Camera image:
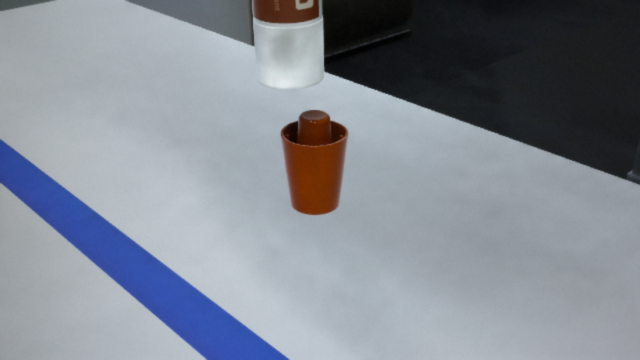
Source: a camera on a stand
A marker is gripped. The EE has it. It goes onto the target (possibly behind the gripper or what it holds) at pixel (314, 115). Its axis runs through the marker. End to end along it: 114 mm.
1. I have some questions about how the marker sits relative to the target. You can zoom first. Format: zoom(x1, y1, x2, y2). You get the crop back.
zoom(210, 0, 420, 210)
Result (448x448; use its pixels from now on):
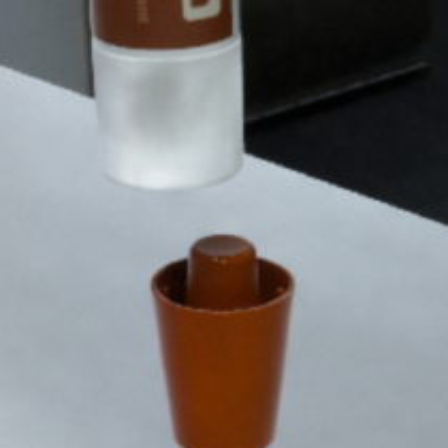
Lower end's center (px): (172, 165)
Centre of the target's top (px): (222, 245)
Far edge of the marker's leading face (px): (172, 139)
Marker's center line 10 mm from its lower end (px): (168, 87)
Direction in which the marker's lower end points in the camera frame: [0.02, 0.87, 0.49]
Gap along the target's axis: 13 mm
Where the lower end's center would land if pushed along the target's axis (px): (174, 263)
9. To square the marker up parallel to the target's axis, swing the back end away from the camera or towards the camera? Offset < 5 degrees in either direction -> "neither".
neither
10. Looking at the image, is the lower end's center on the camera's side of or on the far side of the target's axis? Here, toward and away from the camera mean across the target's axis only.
Camera's side
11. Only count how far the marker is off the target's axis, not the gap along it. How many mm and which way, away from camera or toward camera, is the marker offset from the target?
5 mm toward the camera.
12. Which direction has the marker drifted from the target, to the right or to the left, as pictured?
It has drifted to the left.
